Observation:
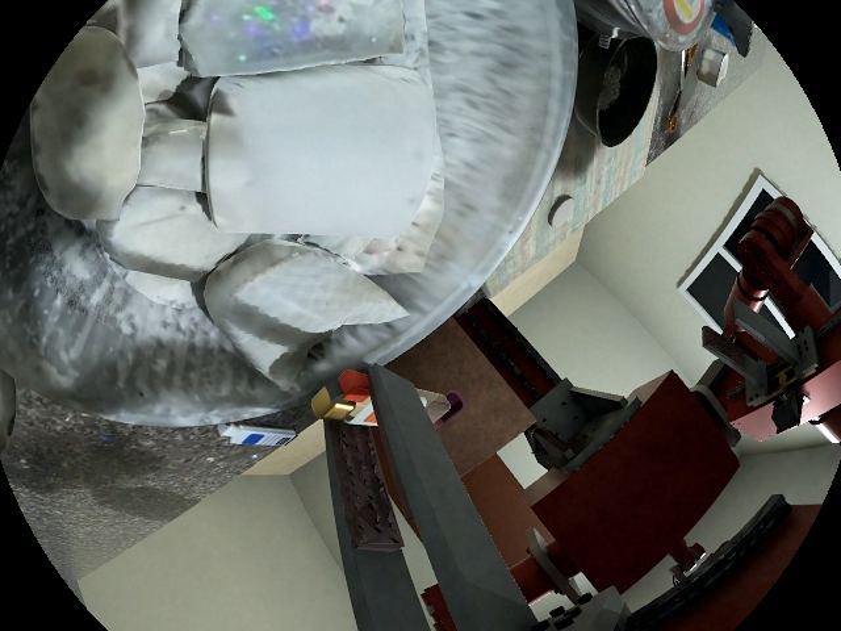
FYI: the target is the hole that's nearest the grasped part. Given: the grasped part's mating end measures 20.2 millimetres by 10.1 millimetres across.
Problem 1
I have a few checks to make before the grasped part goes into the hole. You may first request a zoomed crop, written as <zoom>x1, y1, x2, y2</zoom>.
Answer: <zoom>320, 320, 500, 500</zoom>
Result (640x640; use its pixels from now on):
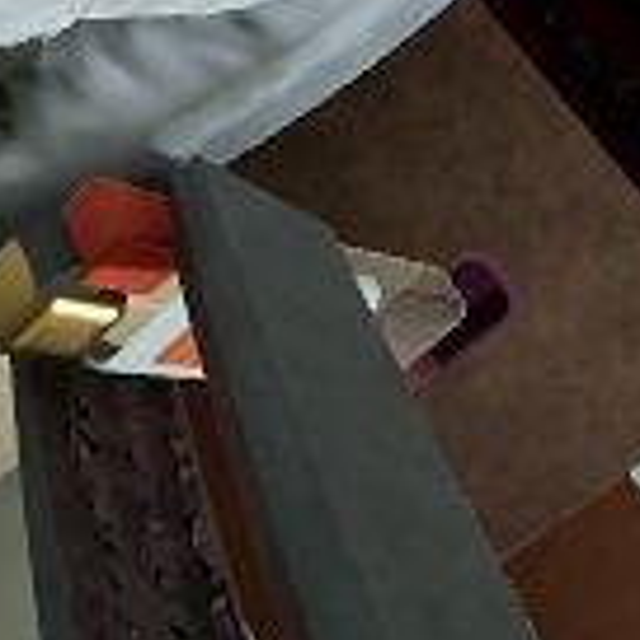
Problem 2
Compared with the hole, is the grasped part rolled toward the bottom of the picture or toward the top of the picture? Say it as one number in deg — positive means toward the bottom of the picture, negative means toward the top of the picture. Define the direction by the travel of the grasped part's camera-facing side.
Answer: 0
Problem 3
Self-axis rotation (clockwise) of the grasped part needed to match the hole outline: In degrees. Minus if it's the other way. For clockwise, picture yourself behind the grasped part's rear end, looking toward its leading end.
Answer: 0
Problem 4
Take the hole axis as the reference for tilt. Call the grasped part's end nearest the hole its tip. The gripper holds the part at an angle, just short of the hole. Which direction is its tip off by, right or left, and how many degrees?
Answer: Right, 14 degrees
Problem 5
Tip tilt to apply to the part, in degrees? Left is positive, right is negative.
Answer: +14°
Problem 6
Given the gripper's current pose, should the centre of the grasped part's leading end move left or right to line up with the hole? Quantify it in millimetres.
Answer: 0.1 mm right
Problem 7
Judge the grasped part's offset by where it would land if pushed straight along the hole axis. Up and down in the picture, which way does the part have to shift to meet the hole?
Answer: Up
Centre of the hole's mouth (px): (443, 319)
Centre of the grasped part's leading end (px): (411, 328)
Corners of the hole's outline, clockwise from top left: (371, 330), (476, 251), (518, 307), (410, 386)
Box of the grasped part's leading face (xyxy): [356, 271, 469, 384]
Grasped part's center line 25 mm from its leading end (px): (312, 315)
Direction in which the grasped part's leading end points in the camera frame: [0.54, 0.32, 0.78]
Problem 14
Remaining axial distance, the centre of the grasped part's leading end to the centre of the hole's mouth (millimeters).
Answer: Can't tell exactly when looking along the axis: probably 15 to 34 mm. A side view would settle it.
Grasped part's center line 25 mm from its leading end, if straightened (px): (356, 315)
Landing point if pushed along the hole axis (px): (443, 335)
